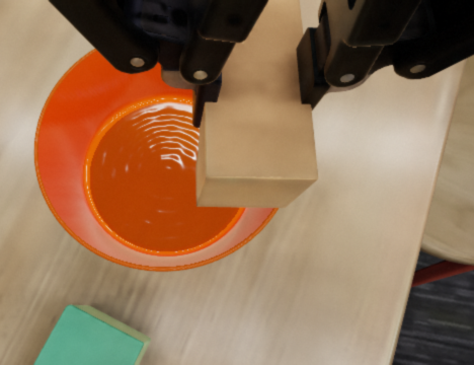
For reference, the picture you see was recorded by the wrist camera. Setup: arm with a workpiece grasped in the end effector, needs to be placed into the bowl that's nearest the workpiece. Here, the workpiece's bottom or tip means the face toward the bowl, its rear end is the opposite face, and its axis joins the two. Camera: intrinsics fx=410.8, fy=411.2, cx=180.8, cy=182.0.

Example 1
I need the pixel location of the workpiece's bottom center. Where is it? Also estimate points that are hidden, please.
(237, 125)
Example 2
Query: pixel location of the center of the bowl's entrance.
(164, 138)
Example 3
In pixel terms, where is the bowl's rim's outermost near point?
(151, 266)
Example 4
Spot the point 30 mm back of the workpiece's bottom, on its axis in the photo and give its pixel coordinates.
(251, 90)
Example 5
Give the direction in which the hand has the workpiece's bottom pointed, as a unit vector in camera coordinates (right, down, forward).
[-0.04, 0.30, 0.95]
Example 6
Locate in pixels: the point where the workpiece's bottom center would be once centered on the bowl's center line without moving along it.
(164, 132)
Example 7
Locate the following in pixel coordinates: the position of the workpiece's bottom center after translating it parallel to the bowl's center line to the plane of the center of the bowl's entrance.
(235, 130)
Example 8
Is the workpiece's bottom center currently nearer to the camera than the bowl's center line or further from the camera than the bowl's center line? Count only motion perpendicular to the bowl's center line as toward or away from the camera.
further
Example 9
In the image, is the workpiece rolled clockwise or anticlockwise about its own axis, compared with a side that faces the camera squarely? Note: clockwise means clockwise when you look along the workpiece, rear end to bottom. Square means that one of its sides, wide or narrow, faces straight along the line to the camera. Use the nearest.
anticlockwise
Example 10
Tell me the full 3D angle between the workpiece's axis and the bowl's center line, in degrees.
3.3°
